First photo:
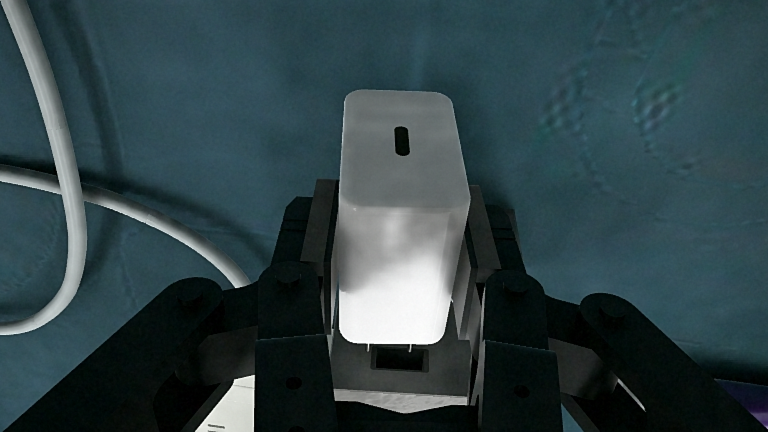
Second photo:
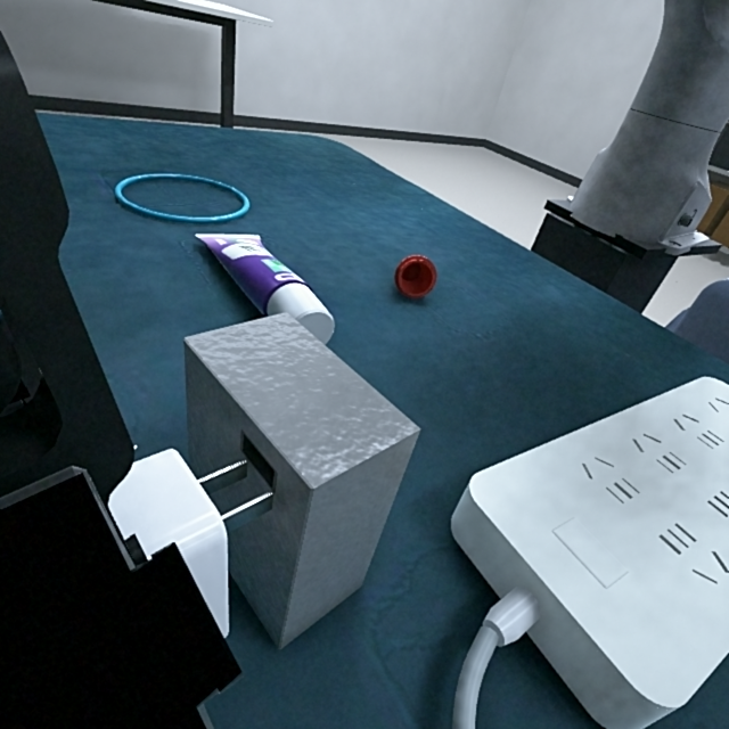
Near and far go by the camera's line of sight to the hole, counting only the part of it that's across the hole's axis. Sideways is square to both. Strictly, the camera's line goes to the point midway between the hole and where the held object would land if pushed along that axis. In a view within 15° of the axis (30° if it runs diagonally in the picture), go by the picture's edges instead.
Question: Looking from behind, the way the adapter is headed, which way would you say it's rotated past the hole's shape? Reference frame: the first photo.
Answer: Counterclockwise.
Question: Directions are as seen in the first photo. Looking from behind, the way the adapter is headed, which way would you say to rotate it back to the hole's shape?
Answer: Clockwise.
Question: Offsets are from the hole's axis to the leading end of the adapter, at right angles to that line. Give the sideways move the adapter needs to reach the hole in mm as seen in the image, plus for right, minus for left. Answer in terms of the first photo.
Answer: +3.8 mm
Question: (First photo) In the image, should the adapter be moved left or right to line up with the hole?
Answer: Right
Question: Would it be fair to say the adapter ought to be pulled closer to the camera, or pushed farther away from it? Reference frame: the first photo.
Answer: pulled
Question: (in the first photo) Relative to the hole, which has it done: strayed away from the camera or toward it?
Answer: away
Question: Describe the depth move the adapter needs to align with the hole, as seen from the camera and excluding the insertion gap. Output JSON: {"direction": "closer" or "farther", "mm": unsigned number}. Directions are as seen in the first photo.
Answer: {"direction": "closer", "mm": 4.0}
